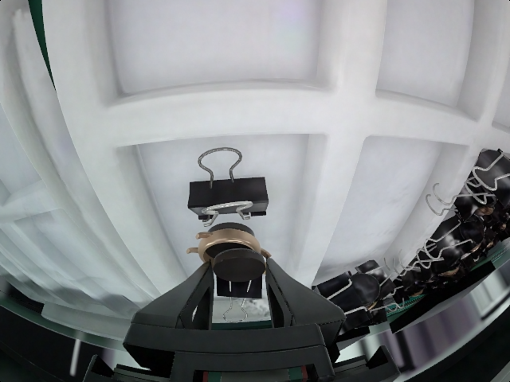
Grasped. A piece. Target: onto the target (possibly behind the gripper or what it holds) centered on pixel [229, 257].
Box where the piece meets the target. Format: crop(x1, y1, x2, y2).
crop(170, 200, 310, 340)
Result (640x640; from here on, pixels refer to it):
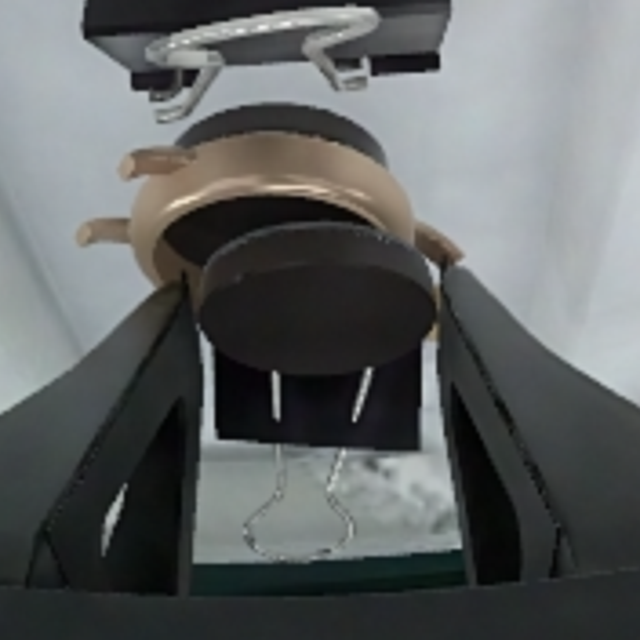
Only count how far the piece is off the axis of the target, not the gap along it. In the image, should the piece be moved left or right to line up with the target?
Left
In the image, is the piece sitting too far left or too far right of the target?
Right
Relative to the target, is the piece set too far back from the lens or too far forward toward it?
Too far back from the lens, 5 mm.
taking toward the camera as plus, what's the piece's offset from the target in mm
-5 mm
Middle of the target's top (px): [272, 264]
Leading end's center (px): [316, 284]
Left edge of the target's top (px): [136, 264]
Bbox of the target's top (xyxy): [135, 183, 406, 330]
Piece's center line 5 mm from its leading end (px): [317, 313]
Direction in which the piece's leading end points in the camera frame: [-0.07, -0.65, 0.76]
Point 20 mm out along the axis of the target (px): [273, 388]
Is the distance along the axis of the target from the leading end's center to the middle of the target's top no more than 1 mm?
Yes
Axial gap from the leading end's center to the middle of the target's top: 1 mm
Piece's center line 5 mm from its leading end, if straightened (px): [317, 313]
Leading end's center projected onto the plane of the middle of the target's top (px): [316, 281]
